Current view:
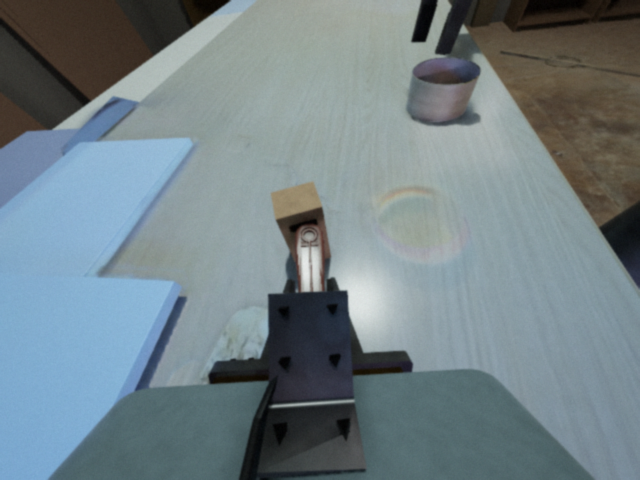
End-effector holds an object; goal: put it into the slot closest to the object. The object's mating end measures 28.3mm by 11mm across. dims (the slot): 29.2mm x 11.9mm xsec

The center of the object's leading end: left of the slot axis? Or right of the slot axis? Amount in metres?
Right, 0.005 m
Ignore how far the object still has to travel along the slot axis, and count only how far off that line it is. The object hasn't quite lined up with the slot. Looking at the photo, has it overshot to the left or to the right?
It has overshot to the right.
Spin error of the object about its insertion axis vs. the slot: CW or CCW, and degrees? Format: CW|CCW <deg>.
CW 7
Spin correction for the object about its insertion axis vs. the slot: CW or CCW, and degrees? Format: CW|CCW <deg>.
CCW 7
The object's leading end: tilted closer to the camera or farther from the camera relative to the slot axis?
Closer
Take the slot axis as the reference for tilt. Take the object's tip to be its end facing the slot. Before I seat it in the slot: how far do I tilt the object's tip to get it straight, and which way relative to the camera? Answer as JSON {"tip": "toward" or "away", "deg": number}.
{"tip": "away", "deg": 4}
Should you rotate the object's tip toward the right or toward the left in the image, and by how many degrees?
Toward the left, 11°
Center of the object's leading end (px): (308, 225)
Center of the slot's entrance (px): (303, 225)
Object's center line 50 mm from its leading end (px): (310, 270)
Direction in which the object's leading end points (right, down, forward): [-0.06, -0.86, 0.50]
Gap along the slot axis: 0.001 m
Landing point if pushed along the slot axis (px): (308, 224)
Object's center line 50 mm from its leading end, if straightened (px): (320, 267)
